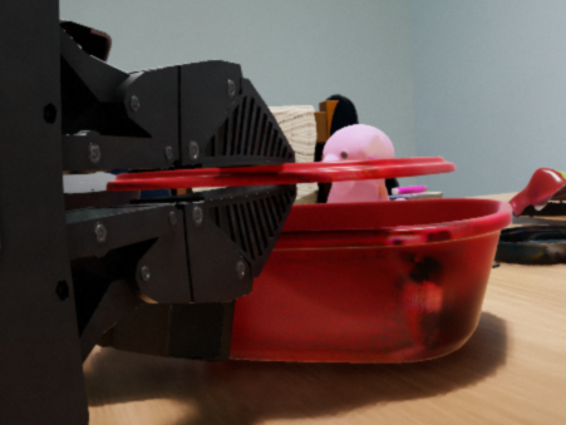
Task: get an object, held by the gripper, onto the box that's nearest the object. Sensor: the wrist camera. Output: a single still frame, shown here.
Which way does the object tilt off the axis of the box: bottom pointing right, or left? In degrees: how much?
left, 0.7°
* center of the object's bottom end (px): (275, 179)
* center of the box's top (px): (329, 213)
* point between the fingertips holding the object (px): (260, 175)
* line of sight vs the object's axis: 88.6°
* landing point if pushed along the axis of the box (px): (278, 217)
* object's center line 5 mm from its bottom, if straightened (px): (275, 168)
